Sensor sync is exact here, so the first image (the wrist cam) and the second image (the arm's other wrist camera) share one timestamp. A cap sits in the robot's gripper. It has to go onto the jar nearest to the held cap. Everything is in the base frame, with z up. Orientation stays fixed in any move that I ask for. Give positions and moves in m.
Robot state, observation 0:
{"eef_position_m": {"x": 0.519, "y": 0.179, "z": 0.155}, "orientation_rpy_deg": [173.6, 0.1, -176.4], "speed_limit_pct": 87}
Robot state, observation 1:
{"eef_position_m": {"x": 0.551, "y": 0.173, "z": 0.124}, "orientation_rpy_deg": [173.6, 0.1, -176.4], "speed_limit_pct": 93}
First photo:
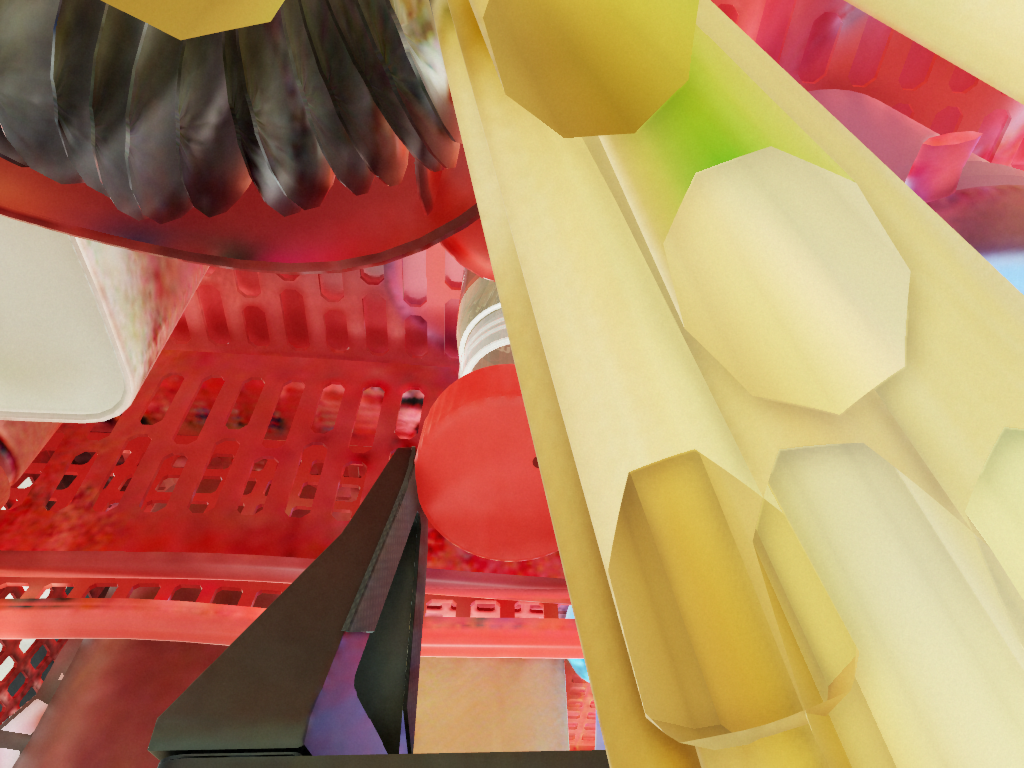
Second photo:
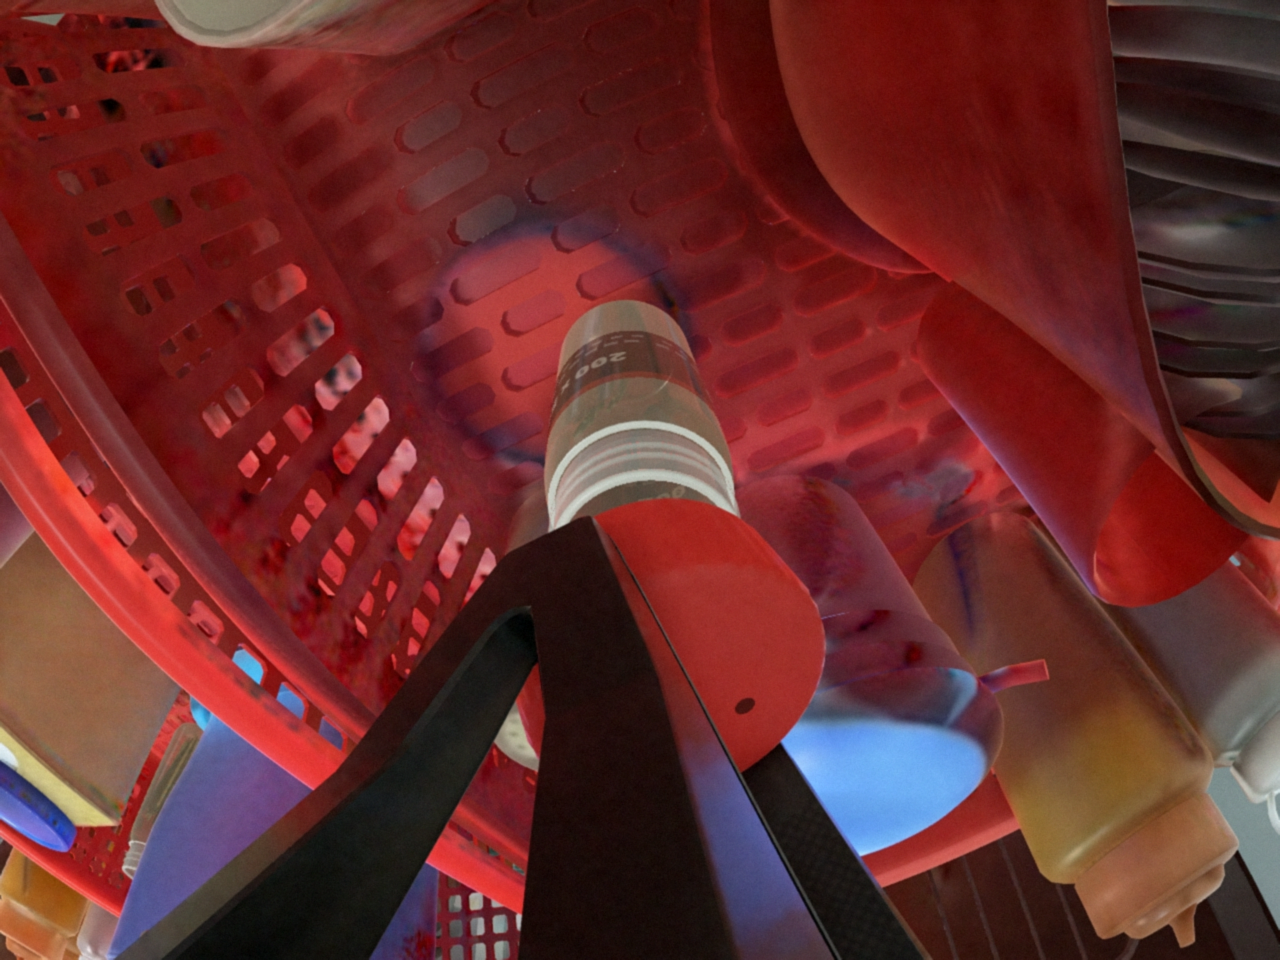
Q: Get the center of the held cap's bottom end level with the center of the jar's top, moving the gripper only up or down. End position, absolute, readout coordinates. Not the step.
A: {"x": 0.551, "y": 0.173, "z": 0.102}
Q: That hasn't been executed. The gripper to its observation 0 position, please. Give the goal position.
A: {"x": 0.519, "y": 0.179, "z": 0.155}
